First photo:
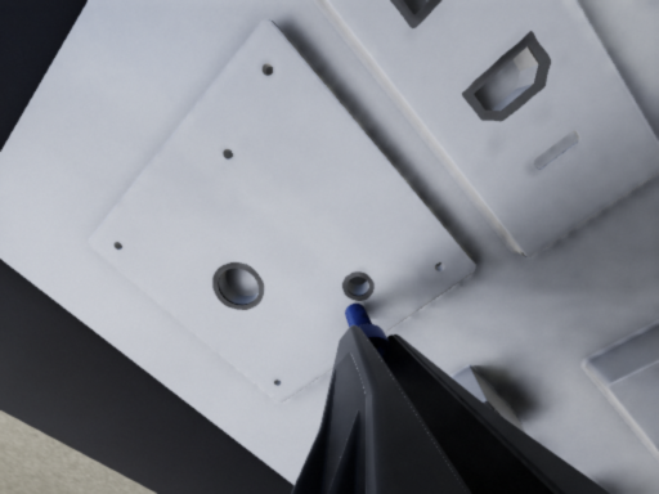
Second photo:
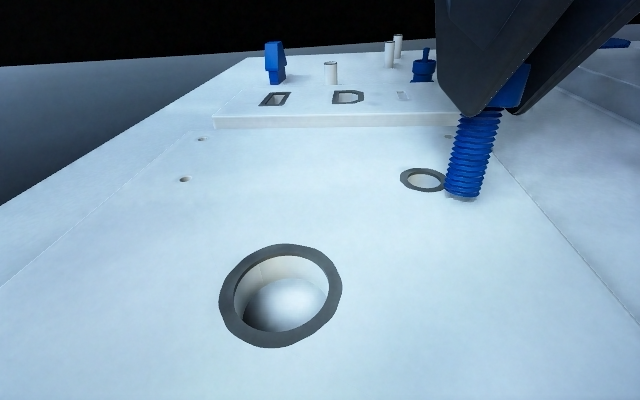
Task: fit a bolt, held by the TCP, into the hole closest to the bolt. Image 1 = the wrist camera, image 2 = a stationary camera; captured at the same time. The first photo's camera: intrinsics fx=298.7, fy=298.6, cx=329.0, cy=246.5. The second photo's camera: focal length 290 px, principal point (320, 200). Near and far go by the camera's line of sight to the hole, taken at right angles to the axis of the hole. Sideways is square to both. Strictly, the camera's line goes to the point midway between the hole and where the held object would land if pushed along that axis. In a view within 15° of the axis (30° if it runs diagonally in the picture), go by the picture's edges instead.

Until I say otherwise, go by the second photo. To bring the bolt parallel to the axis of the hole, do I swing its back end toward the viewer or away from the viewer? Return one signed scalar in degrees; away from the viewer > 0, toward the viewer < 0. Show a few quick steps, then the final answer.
If it were straight, the bolt would be seen about 59° from end-on
It's seen about 71° from end-on
Its back end leans 71 - 59 = 12° away from the viewer, so its leading end points toward the viewer
Final answer: -12
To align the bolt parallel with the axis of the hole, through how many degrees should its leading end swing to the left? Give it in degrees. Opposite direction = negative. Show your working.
Leading end at (460, 190)
10 mm back along its center line: (471, 150)
If it were straight, that would be at (470, 153)
The difference has a component of 0.4 px to the right
At about 4.88 px/mm, that's 0.4 / 4.88 = 0.1 mm
Its back end leans asin(0.1 / 10) = 1° that way, so its leading end points to the left
Final answer: -1
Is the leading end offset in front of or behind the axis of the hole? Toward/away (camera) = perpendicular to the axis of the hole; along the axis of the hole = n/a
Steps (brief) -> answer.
The second photo: leading end at (460, 190), hole at (423, 179)
The first photo: leading end at (354, 311), hole at (358, 286)
Let g be the gap along the axis, d the offset away from the second photo's camera, and s the offset to the right in the second photo
s ≈ 9.1 mm
In the second photo it looks -1.4 mm out along the axis: 0.86 g + 0.51 d - 0.03 s = -1.4
In the first photo it looks -1.6 mm across the axis (right is positive): 0.93 d + 0.36 s = -1.6
Solving: g = 1.8 mm, d = -5.2 mm
Final answer: in front
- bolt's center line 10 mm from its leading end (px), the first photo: (360, 324)
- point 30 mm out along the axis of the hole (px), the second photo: (445, 58)
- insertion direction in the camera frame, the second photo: [0.05, 0.81, 0.58]
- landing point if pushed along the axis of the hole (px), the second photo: (459, 196)
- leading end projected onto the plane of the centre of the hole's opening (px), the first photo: (354, 309)
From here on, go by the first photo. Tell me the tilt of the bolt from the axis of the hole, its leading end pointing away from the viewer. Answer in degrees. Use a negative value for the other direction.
4
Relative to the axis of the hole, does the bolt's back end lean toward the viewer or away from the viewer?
toward
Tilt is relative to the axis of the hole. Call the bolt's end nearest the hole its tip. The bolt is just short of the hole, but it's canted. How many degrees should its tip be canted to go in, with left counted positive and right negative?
-12°
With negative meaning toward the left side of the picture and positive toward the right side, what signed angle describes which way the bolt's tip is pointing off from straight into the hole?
-12°
